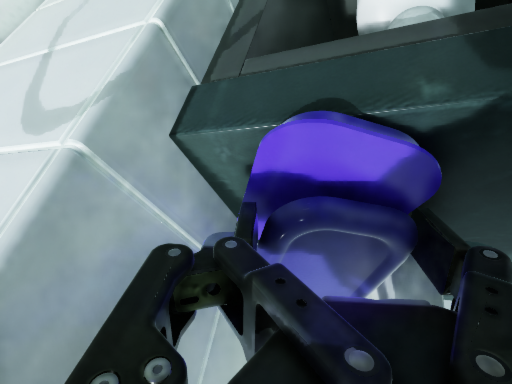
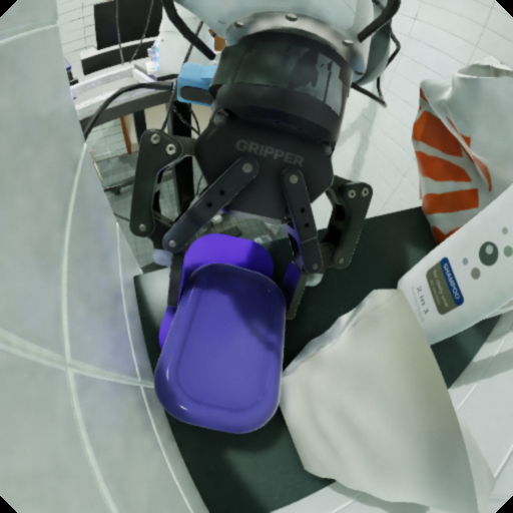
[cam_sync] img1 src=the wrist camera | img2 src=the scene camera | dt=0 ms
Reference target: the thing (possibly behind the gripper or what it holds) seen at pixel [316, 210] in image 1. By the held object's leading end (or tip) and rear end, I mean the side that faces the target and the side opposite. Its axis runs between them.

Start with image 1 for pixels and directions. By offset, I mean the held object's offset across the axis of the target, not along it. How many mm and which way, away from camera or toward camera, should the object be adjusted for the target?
33.1 mm toward the camera.
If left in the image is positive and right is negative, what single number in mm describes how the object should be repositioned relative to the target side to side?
+3.5 mm
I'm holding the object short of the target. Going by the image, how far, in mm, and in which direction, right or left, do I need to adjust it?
3.5 mm, left
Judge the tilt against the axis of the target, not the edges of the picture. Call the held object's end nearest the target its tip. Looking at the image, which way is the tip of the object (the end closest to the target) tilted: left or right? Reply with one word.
left
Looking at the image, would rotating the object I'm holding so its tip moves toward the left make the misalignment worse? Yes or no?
Yes
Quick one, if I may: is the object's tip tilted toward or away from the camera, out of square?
Away
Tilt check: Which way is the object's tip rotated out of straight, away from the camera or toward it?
The tip is rotated 12° away from the camera.
